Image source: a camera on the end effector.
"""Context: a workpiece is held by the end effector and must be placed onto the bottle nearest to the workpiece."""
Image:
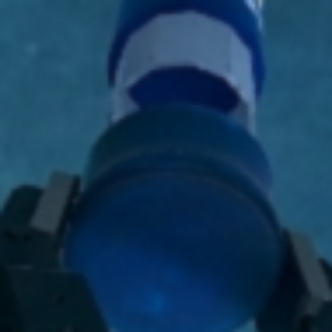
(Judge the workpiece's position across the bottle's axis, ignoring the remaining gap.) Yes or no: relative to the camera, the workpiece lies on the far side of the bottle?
Yes

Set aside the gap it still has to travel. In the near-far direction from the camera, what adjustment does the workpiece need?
Move it nearer the camera.

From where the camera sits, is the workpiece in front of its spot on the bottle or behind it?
behind

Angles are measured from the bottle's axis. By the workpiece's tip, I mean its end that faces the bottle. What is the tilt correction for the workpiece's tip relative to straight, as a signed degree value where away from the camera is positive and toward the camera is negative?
-6°

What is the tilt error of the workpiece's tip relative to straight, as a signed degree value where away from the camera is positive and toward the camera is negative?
+6°
